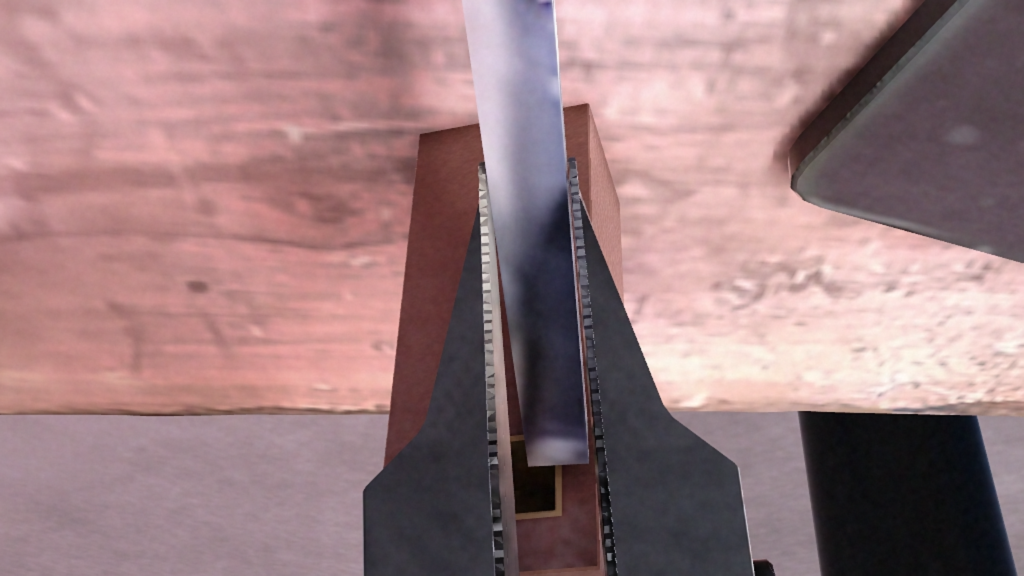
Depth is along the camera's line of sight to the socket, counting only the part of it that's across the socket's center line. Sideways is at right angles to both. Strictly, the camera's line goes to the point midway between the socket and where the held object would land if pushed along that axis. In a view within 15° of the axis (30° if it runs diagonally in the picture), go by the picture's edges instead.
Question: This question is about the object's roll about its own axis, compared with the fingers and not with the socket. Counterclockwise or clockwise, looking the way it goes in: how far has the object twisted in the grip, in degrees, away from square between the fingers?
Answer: clockwise, 2 degrees
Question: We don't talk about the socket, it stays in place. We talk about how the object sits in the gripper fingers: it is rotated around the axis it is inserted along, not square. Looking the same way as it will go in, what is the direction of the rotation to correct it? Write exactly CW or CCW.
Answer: CCW
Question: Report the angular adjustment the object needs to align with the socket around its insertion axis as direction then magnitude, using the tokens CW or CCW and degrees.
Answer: CW 3
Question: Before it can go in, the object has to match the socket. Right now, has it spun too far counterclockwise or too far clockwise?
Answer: counterclockwise
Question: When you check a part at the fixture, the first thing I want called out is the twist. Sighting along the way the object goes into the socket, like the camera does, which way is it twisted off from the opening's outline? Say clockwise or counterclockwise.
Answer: counterclockwise
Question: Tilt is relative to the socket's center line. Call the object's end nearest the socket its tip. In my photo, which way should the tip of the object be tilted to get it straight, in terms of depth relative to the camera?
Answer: Away from the camera
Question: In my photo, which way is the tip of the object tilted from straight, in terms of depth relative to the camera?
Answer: Toward the camera
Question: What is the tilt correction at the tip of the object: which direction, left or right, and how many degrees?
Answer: Right, 14°
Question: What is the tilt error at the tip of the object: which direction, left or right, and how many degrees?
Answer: Left, 14°
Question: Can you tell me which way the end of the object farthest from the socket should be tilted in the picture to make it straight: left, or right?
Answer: Left
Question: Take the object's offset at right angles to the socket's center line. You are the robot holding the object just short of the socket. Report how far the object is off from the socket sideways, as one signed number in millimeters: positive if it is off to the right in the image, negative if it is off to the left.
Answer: +7 mm
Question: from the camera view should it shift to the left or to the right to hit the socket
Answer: to the left
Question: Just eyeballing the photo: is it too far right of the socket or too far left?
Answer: It's too far right.
